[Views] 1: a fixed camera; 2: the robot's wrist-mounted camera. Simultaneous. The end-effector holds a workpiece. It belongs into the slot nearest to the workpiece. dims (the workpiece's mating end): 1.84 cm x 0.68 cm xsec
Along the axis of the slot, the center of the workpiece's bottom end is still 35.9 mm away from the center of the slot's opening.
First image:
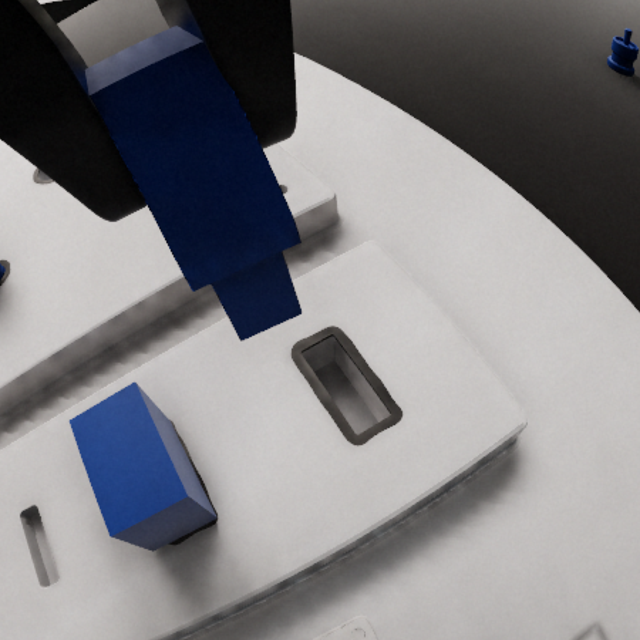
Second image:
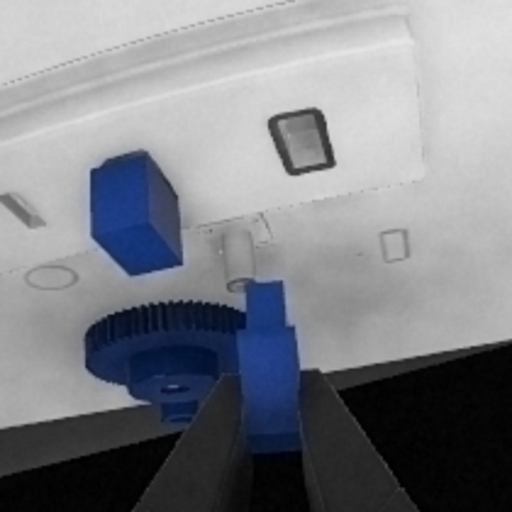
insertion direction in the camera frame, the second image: [-0.10, -0.94, 0.32]
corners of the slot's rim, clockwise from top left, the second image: [276, 121], [313, 113], [328, 164], [294, 171]
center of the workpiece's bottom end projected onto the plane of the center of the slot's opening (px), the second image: [248, 149]

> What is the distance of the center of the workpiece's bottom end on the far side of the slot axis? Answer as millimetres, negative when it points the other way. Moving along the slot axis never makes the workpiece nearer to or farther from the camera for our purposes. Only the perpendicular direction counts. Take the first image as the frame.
-2

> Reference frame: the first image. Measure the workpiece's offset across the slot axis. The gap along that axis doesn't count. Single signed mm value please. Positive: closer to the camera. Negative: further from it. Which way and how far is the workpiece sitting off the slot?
2

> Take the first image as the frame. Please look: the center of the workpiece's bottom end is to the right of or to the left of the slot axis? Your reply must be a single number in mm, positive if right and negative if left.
-11
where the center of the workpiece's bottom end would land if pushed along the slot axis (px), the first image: [284, 403]
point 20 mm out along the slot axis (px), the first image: [343, 317]
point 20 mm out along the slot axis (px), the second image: [317, 226]

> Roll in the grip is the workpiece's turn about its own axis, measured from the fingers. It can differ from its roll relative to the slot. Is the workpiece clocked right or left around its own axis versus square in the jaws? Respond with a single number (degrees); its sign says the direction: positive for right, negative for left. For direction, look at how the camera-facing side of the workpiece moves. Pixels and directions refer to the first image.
1
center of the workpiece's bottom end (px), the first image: [243, 271]

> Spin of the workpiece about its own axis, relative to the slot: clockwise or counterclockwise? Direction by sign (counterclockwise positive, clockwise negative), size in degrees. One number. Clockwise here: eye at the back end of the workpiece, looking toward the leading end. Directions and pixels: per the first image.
-8

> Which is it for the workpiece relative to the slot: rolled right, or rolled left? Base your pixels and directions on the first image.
left

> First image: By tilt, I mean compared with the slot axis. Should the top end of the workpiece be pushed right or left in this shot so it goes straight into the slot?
Right.

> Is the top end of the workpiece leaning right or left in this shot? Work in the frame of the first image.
Left.
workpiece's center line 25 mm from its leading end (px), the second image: [275, 435]

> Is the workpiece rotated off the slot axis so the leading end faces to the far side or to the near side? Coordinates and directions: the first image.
near side

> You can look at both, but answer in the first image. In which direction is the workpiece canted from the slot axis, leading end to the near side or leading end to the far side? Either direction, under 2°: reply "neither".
near side
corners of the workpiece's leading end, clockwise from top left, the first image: [196, 240], [244, 217], [302, 313], [240, 341]
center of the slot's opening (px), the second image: [303, 143]
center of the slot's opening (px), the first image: [344, 381]
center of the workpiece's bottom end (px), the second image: [268, 307]
